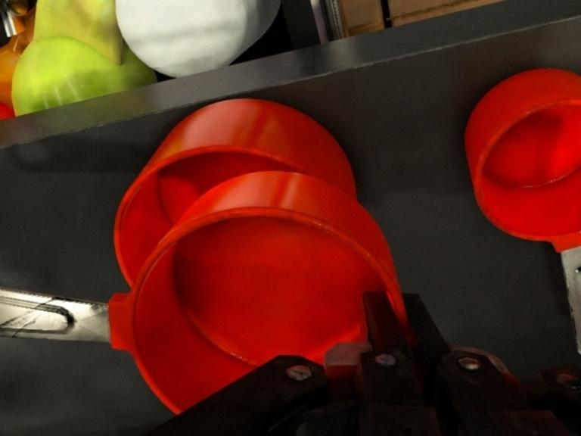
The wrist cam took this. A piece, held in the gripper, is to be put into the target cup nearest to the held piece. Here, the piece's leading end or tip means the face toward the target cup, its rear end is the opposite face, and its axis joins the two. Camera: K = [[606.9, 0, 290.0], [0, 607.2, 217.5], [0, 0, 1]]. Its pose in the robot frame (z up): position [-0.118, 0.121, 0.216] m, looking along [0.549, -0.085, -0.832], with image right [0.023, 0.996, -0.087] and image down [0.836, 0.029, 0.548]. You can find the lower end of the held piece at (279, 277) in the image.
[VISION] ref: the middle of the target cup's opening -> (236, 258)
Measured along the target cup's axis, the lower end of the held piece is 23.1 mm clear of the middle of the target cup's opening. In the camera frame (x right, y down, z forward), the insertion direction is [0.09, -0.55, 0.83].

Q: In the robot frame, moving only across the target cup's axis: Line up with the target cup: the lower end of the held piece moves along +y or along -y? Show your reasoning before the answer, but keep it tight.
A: Move right ≈ -15.2 mm, along [0.22, 0.98, 0.00]
Move farther from the camera ≈ 14.7 mm, along [0.98, -0.22, 0.00]
y: -15.2 × 0.98 + 14.7 × -0.22 = -18.1 mm
=> -y
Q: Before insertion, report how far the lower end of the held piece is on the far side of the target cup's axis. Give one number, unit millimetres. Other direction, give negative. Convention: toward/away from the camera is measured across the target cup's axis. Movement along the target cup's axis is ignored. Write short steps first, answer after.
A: Leading end at (279, 277), target cup at (236, 258)
Gap along the axis ≈ 23.1 mm
Pushed straight in, it lands at (286, 234)
Its miss has a component of 33.8 px closer to the camera
Scale that way ≈ 2.3 px/mm
Offset = 33.8 / 2.3 = 14.7 mm
=> -14.7
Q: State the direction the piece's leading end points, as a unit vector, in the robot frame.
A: [0.19, 0.00, -0.98]
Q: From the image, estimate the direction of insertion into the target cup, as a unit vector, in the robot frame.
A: [0.00, 0.00, -1.00]
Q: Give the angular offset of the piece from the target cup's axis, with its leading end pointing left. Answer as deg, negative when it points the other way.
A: -3
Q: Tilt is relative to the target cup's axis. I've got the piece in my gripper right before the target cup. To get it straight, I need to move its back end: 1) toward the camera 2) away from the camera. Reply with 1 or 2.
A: 2
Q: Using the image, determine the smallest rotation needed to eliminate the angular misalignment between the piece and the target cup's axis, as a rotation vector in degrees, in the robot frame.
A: [0, 11, 0]
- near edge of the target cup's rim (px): (256, 155)
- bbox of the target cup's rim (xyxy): [120, 153, 354, 344]
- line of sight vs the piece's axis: 29°
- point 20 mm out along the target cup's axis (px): (226, 295)
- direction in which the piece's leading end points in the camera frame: [0.09, -0.38, 0.92]
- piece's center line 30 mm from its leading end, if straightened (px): (268, 347)
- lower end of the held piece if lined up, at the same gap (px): (225, 301)
